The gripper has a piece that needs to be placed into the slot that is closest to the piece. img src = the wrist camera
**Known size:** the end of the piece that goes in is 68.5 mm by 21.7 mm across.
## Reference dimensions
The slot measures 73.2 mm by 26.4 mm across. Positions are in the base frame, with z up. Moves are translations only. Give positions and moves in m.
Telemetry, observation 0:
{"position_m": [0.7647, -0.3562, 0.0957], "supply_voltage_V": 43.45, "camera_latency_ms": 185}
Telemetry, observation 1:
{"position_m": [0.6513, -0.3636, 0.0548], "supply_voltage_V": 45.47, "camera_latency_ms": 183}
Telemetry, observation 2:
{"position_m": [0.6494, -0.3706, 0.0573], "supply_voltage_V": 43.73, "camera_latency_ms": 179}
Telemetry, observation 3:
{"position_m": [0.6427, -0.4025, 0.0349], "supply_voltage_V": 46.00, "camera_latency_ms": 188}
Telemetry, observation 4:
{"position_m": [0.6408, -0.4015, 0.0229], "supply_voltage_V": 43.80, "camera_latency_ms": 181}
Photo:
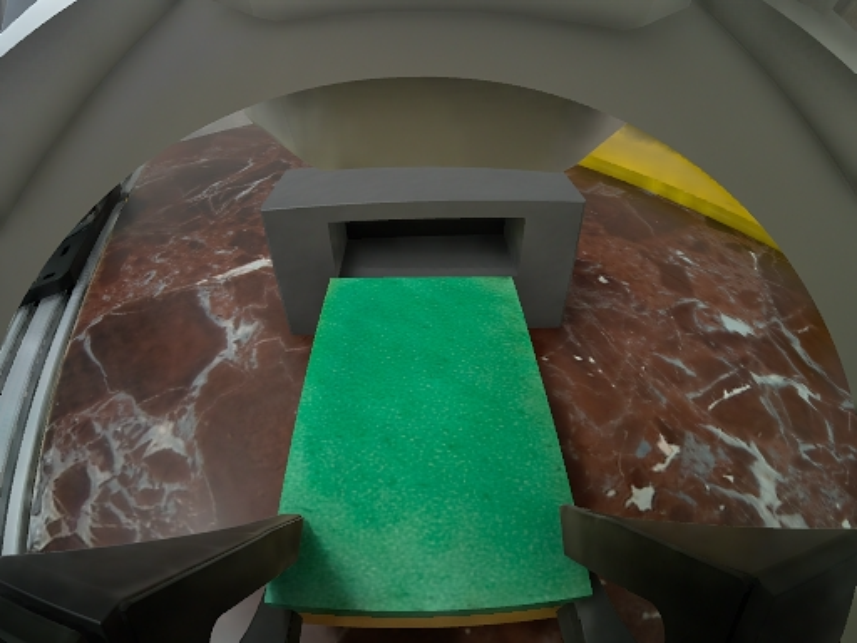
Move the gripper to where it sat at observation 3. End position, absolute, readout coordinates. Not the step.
[0.6427, -0.4025, 0.0349]
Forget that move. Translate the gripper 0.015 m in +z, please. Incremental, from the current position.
[0.0000, 0.0000, 0.0150]
